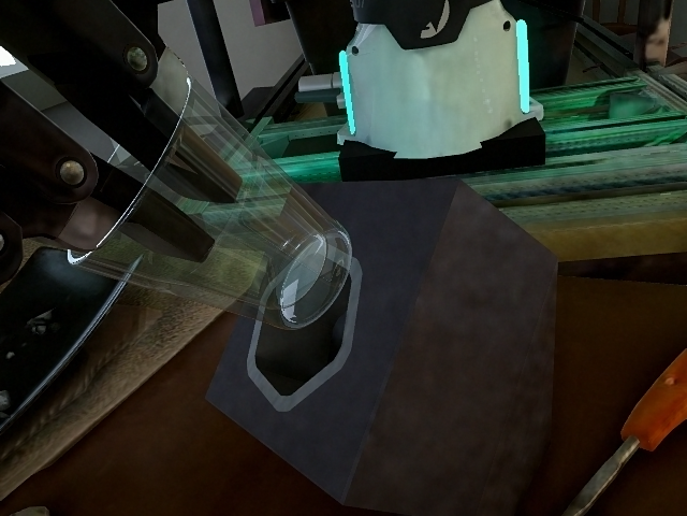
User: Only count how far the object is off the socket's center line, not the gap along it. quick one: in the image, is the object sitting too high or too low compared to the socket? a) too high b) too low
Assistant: a
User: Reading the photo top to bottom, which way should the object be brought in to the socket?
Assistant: Toward the bottom
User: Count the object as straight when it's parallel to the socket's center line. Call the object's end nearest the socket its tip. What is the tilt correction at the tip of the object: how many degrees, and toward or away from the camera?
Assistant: 2° away from the camera
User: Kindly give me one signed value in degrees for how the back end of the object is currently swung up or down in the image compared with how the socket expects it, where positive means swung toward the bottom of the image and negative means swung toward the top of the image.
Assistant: -5°
